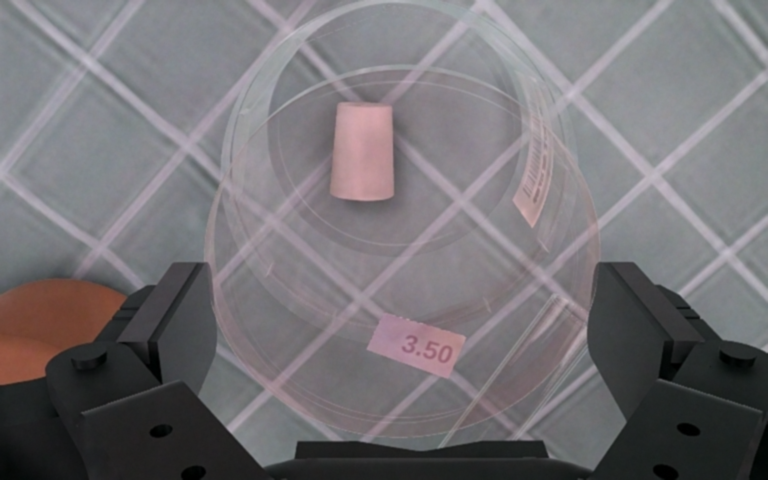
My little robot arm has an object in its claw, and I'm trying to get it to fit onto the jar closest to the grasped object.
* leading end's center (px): (401, 255)
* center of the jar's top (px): (399, 186)
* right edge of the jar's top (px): (571, 168)
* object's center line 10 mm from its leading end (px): (402, 273)
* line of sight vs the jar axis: 14°
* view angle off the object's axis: 22°
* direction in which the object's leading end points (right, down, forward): [-0.01, -0.35, 0.94]
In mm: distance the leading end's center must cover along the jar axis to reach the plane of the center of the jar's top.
Hard to tell from nearly end-on: roughly 0 to 9 mm. A side view would settle it.
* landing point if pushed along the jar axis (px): (400, 250)
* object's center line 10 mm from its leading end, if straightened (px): (402, 272)
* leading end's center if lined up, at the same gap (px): (399, 190)
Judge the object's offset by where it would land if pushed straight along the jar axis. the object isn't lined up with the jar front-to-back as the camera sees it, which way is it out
back, away from the camera
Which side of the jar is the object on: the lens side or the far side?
the far side
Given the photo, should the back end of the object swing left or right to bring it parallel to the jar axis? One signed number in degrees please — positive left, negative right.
0
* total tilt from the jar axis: 1°
